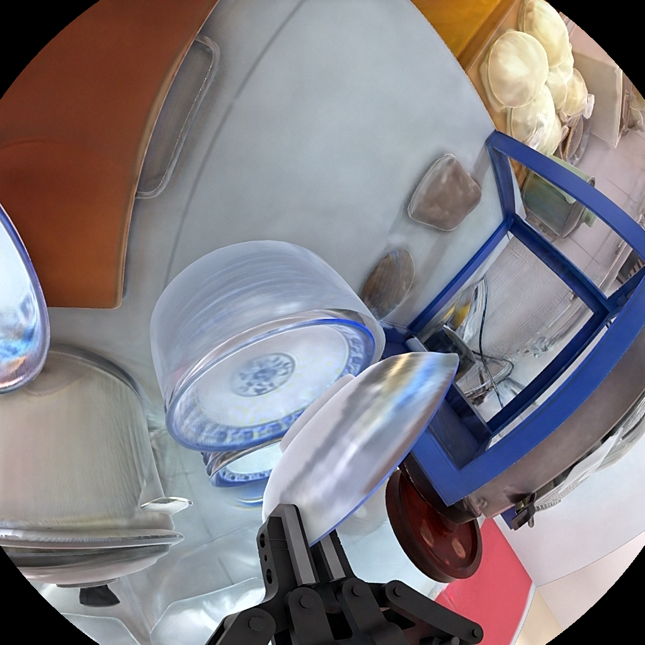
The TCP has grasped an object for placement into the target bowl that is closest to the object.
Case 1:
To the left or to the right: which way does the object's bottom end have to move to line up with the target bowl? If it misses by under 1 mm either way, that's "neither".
left

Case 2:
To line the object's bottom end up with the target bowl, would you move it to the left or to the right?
left

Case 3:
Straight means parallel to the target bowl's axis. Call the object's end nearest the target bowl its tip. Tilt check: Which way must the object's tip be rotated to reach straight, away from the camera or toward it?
The tip must be rotated 7° away from the camera.

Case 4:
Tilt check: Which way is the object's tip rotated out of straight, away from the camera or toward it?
The tip is rotated 7° toward the camera.

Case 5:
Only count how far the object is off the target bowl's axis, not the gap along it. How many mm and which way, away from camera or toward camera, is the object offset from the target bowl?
23 mm toward the camera.

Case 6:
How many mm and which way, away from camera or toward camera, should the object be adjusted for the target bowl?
23 mm away from the camera.

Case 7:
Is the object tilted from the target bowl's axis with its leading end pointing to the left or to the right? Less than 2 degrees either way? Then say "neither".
left

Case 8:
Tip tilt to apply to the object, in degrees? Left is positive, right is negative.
-18°
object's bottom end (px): (316, 413)
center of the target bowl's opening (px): (280, 402)
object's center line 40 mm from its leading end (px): (360, 452)
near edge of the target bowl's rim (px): (245, 347)
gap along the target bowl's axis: 29 mm
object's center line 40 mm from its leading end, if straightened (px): (345, 463)
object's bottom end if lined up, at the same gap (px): (295, 434)
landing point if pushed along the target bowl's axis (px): (297, 379)
